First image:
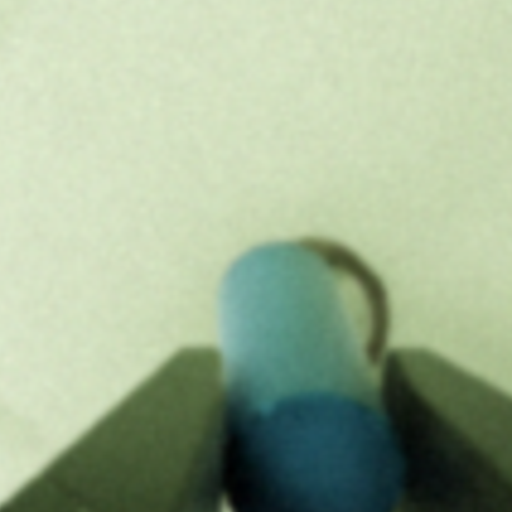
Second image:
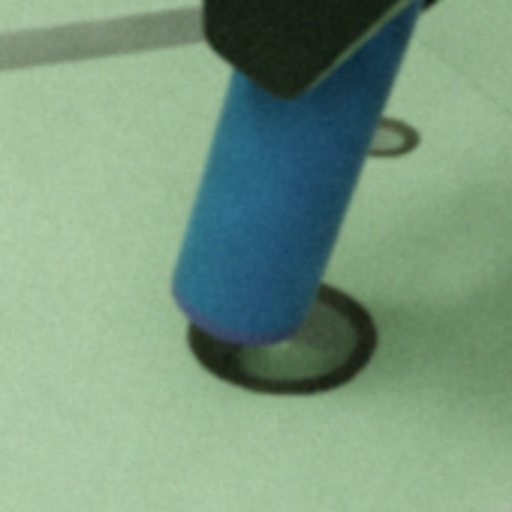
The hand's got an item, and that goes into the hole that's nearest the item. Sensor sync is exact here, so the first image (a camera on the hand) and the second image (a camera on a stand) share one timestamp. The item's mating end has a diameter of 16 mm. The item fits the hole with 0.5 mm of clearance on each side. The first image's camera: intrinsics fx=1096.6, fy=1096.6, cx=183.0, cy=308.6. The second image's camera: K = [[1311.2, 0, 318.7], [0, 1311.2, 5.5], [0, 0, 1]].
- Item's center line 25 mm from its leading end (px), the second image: [297, 118]
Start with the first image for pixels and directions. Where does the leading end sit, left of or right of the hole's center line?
Left
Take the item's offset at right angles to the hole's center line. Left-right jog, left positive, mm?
-4.3 mm
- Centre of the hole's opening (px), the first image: [308, 321]
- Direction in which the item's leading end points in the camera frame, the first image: [0.02, -0.32, 0.95]
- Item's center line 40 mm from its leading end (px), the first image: [304, 430]
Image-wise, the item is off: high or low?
High
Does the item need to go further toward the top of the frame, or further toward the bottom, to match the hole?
Further toward the bottom
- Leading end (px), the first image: [278, 300]
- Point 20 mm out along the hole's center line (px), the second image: [291, 182]
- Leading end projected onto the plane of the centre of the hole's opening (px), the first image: [276, 296]
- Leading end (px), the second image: [239, 296]
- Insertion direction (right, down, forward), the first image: [0.05, -0.08, 1.00]
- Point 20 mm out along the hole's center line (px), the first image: [319, 338]
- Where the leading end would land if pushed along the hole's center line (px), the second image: [238, 340]
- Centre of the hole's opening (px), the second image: [283, 331]
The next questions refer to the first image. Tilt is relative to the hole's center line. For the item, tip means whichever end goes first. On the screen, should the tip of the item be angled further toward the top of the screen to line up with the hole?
No
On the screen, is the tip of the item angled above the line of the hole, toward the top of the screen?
Yes
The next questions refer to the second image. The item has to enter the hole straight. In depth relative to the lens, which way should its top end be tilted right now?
Away from the lens
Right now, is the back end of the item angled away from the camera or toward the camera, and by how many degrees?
Toward the camera, 6 degrees
